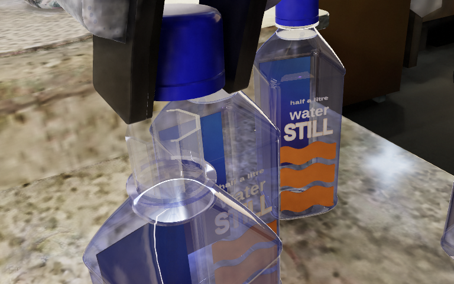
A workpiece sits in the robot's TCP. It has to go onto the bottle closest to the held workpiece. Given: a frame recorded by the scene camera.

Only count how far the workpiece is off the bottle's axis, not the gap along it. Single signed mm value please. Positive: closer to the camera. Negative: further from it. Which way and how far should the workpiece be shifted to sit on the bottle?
-4.4

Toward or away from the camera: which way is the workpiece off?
Toward the camera

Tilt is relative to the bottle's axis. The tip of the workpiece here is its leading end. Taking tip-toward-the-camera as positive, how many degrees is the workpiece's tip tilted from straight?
4 degrees

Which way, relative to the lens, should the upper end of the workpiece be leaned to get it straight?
Toward the lens

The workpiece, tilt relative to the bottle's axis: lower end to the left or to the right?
left

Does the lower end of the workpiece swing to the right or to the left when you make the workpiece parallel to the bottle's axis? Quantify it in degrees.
right, 3 degrees
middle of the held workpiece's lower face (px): [174, 84]
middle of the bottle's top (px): [163, 125]
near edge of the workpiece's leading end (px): [177, 100]
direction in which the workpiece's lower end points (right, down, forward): [0.02, 0.91, 0.41]
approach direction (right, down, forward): [0.07, 0.88, 0.48]

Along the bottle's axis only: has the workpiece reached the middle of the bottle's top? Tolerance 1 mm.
no
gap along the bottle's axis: 1.56 cm
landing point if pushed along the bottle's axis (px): [179, 129]
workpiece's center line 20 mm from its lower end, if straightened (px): [165, 19]
